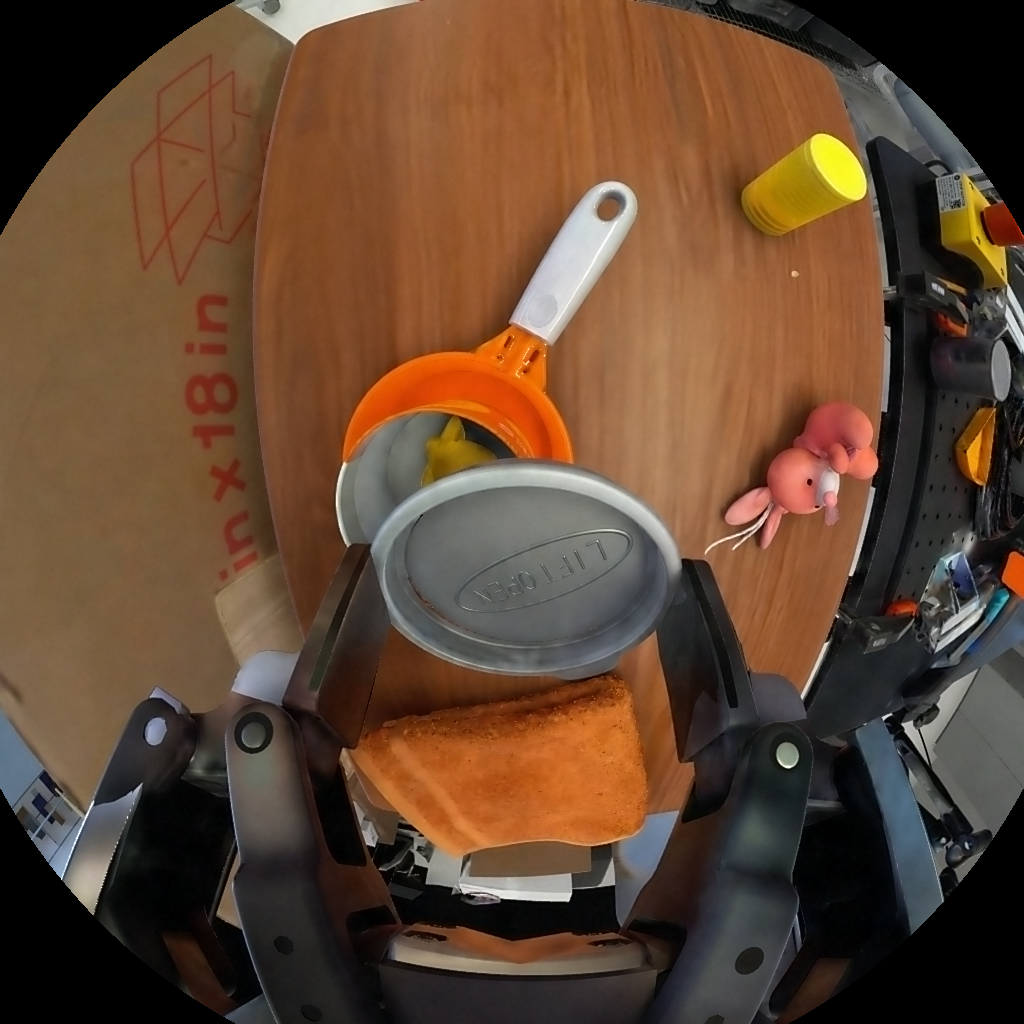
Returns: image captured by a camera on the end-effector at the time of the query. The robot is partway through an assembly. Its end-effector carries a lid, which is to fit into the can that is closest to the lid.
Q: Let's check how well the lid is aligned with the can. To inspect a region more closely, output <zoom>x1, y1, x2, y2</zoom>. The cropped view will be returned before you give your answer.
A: <zoom>280, 270, 910, 900</zoom>
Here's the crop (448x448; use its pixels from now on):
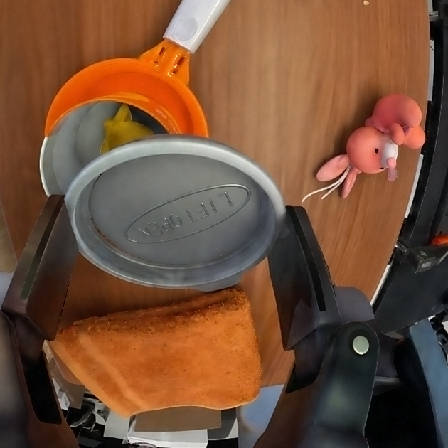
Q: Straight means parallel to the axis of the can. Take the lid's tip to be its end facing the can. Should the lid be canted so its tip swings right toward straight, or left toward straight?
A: Right
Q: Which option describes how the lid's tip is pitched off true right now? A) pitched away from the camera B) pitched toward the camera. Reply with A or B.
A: B
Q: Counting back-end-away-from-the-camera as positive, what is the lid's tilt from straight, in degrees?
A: 19 degrees
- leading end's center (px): (175, 214)
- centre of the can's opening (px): (108, 174)
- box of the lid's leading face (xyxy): [81, 132, 269, 265]
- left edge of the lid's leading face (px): (81, 190)
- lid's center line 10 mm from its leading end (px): (174, 239)
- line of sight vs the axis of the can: 23°
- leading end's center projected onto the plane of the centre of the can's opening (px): (175, 180)
